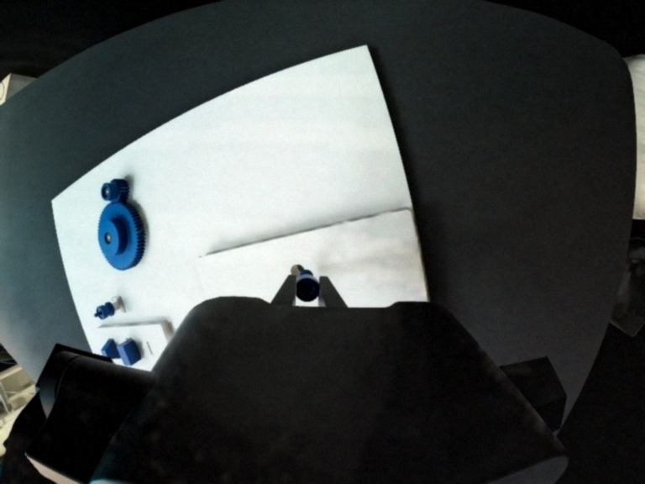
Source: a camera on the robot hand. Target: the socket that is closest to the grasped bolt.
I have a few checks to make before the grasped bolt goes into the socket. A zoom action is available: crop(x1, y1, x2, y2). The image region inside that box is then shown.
crop(250, 230, 350, 330)
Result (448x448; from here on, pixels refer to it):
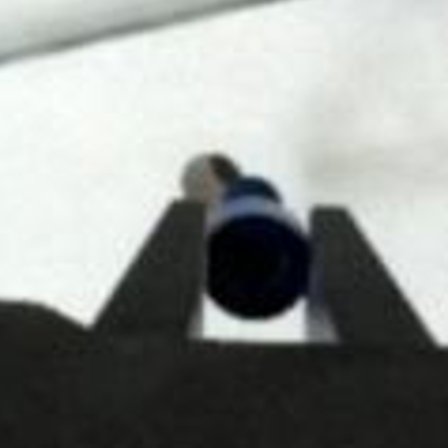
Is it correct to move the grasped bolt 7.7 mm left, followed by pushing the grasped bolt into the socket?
No. Swing the grasped bolt's tail end 16 deg left, pivoting on its leading end. Then make that move, and push it straight in.
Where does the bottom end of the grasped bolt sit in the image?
(251, 205)
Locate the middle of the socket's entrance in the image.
(212, 184)
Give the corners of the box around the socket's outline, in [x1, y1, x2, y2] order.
[181, 153, 243, 216]
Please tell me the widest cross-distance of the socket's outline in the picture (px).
65
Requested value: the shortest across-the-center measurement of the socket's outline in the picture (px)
59
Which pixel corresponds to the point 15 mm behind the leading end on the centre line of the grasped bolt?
(252, 235)
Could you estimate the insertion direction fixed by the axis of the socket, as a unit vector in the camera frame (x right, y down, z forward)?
[0.21, -0.15, 0.96]
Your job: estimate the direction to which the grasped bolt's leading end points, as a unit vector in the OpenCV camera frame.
[-0.06, -0.13, 0.99]
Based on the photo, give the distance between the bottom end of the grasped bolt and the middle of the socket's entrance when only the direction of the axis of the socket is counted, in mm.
7.8
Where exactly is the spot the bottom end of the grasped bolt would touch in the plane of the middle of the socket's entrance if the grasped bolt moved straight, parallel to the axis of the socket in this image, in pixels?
(266, 190)
